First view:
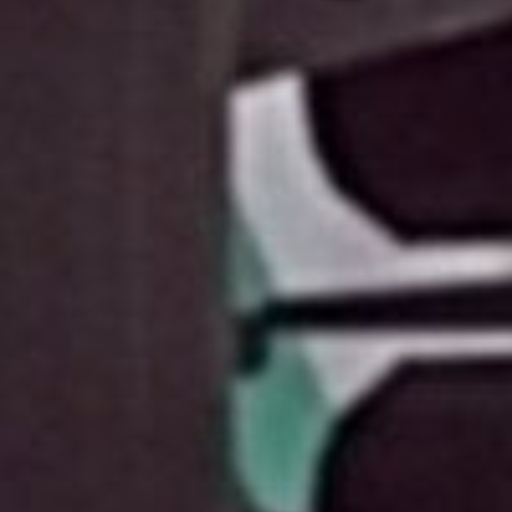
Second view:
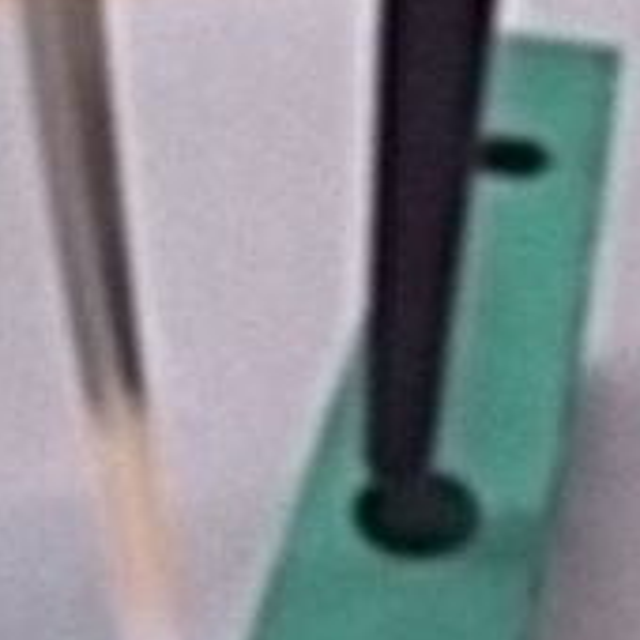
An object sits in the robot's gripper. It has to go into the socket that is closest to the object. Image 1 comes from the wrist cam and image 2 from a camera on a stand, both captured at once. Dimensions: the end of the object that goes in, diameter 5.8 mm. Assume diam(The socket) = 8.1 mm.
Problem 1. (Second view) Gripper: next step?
Tilt the object's back end 2.7 degrees left and 5.8 degrees toward the camera, pivoting on its leading end. Shift the object 1.3 mm right and 2.3 mm away from the camera. Then guide it straight in.
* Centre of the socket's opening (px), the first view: (245, 344)
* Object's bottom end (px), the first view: (263, 315)
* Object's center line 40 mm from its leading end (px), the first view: (467, 307)
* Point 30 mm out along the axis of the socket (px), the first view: (384, 309)
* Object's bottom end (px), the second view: (395, 480)
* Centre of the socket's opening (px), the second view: (416, 511)
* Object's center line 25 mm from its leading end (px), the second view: (432, 74)
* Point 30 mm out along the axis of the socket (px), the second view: (435, 74)
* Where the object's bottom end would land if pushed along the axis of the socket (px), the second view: (393, 538)
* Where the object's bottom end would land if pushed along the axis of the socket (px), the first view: (242, 321)
